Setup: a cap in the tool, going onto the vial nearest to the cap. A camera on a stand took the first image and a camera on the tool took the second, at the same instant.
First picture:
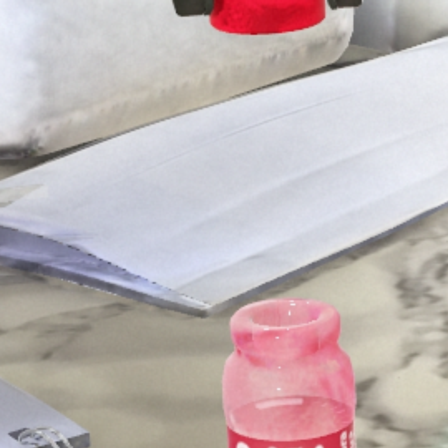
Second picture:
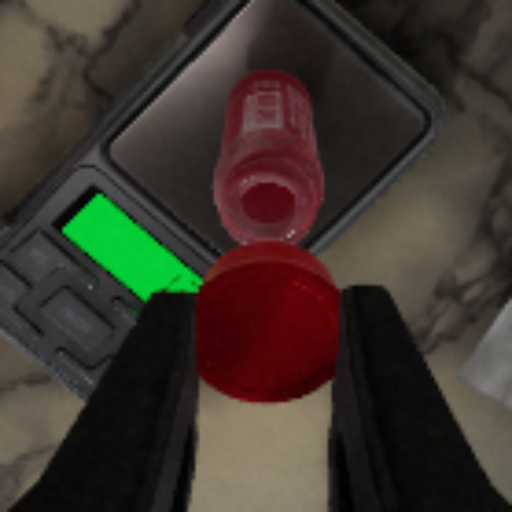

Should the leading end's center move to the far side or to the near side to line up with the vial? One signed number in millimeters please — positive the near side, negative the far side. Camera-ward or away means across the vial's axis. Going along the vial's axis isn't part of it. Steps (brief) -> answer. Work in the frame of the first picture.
The first picture: leading end at (267, 21), vial at (284, 314)
The second picture: leading end at (267, 301), vial at (268, 209)
Let g be the gap along the axis, d the offset away from the first picture's camera, and s the offset to the right in the first picture
s ≈ -0.2 mm
In the first picture it looks 40.6 mm out along the axis: 0.95 g + 0.33 d = 40.6
In the second picture it looks 11.1 mm out along the axis: 0.38 g - 0.92 d + 0.05 s = 11.1
Solving: g = 41.0 mm, d = 4.9 mm
Answer: +4.9
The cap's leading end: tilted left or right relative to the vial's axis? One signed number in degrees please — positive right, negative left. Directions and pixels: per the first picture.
0
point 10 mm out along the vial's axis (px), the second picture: (268, 234)
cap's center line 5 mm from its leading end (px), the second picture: (267, 321)
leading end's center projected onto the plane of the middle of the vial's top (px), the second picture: (268, 181)
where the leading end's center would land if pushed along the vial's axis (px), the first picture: (282, 302)
